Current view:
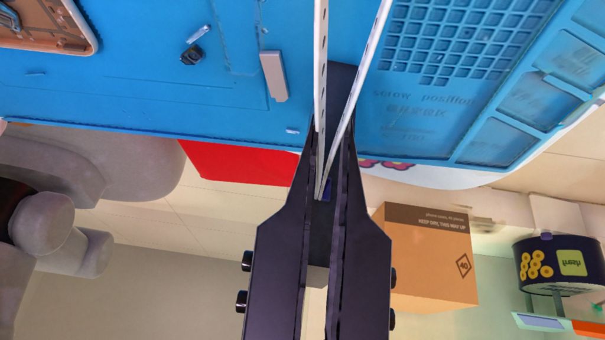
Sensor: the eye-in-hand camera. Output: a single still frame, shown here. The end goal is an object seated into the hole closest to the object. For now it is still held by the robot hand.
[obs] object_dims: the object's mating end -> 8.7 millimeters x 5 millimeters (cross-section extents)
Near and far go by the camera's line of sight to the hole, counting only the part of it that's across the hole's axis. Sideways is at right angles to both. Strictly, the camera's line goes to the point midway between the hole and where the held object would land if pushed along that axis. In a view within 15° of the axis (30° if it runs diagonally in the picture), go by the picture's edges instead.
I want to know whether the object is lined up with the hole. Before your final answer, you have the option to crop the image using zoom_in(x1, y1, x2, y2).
zoom_in(260, 130, 360, 230)
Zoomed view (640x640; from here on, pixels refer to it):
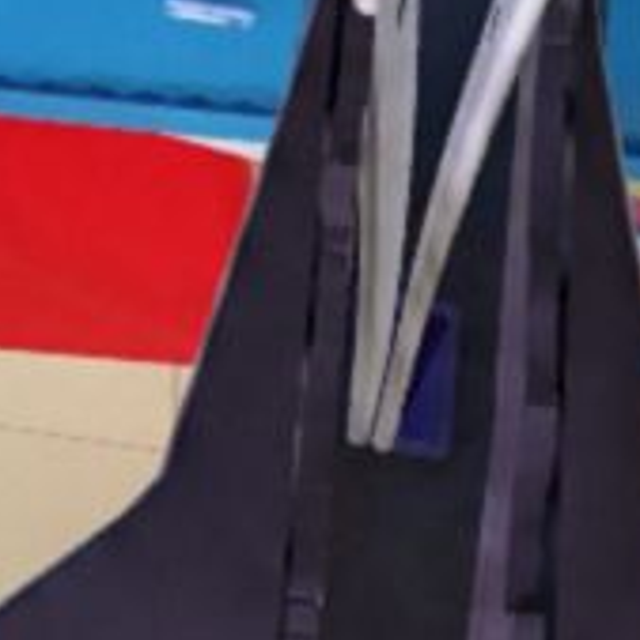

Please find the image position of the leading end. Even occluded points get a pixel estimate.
(380, 396)

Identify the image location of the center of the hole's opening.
(403, 372)

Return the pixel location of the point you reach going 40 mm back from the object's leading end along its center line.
(446, 38)

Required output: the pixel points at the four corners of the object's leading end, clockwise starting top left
(370, 341), (414, 351), (390, 453), (345, 443)

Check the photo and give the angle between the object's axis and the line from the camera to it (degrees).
26°

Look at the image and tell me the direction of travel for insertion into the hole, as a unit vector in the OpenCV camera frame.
[-0.14, 0.45, 0.88]

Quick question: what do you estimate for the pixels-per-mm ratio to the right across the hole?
15.0

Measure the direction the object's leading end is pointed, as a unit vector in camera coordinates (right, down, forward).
[-0.04, 0.49, 0.87]

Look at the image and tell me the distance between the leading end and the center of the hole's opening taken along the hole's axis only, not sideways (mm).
3.4 mm

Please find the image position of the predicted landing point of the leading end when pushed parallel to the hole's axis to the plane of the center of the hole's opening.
(370, 416)

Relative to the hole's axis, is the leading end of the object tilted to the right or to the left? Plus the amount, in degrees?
Right, 6°

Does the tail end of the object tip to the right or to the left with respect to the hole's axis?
Left

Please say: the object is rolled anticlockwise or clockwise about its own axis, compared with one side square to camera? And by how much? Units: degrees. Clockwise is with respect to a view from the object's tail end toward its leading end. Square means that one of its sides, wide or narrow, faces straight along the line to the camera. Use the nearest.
Clockwise, 3°

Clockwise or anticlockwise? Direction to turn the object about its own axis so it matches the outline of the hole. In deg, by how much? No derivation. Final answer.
Anticlockwise, 7°

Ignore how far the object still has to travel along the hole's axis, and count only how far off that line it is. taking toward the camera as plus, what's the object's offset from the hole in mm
+4.0 mm

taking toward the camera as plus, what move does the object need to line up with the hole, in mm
-4.0 mm
